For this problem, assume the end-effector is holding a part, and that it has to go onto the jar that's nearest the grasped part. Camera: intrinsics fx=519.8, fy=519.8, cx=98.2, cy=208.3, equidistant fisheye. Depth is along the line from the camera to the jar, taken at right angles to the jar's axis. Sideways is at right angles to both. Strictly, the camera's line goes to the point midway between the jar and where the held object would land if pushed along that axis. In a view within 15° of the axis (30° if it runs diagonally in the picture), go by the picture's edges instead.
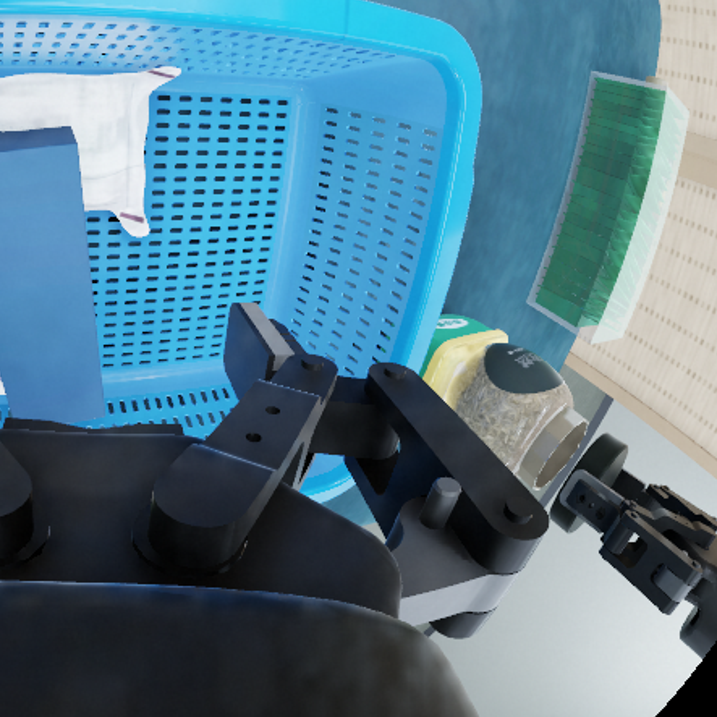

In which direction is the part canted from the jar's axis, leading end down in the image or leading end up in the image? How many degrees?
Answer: down, 5 deg
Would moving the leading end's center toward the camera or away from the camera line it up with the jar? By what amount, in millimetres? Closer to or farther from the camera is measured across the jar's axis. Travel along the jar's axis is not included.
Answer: Can't tell exactly from this view: somewhere between 12 mm toward and 9 mm away. I'd look again from closer, or from another side.
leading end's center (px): (579, 475)
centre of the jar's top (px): (562, 455)
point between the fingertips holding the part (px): (586, 479)
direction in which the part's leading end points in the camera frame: [-0.20, -0.23, 0.95]
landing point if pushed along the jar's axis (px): (558, 457)
